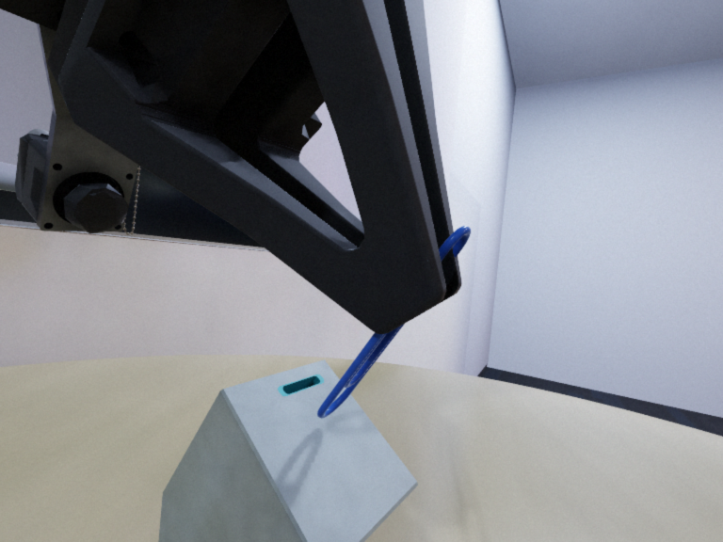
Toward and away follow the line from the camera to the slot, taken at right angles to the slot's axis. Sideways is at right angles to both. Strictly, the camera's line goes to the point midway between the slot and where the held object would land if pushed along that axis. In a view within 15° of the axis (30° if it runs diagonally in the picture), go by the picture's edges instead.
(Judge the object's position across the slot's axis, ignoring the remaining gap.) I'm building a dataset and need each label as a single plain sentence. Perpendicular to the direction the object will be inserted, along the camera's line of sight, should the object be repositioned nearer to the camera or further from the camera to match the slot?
It should be repositioned further from the camera.
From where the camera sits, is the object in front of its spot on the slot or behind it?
in front
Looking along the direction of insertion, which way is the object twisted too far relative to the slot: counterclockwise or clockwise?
counterclockwise
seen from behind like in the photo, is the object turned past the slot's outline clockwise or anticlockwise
anticlockwise
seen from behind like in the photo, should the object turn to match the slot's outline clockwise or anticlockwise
clockwise
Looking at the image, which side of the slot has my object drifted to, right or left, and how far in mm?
Right, 8.3 mm
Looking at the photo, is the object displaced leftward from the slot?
No
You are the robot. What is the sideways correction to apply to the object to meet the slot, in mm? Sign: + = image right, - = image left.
-8.3 mm
